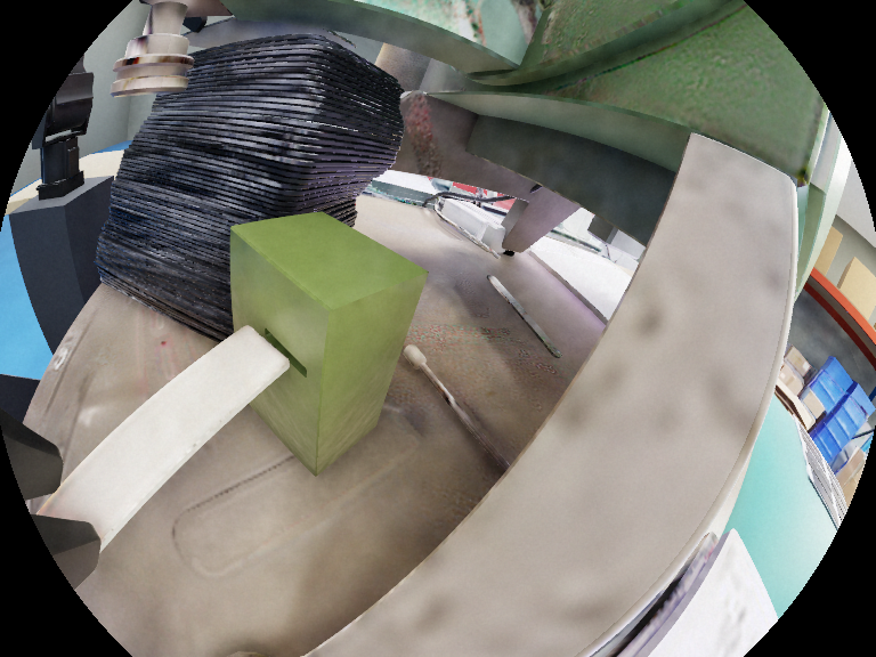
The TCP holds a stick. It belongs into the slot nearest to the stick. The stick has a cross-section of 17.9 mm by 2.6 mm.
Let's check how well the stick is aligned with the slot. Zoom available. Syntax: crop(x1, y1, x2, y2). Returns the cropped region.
crop(100, 220, 420, 540)
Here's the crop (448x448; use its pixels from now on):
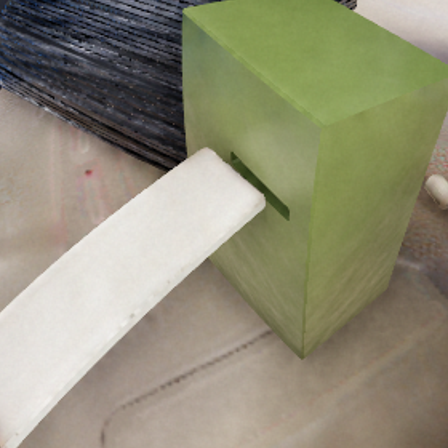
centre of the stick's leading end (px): (235, 173)
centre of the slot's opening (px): (257, 184)
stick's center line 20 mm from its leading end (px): (153, 239)
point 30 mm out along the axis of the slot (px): (111, 261)
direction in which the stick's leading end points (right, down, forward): [0.44, -0.51, 0.74]
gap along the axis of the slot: 1.7 mm
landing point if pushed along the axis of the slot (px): (243, 170)
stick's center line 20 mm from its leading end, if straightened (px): (141, 219)
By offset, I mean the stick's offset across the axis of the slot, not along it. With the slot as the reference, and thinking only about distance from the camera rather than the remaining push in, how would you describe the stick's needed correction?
Closer to the camera
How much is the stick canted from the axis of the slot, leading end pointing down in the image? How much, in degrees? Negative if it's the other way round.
-10.8
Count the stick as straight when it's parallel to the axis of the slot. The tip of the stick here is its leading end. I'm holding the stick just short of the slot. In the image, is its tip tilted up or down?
Up
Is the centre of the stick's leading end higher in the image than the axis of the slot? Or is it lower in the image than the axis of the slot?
higher
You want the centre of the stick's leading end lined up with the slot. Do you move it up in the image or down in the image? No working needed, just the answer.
down
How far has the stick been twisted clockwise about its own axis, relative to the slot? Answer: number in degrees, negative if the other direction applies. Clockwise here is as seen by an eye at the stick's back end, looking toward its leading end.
+3.0
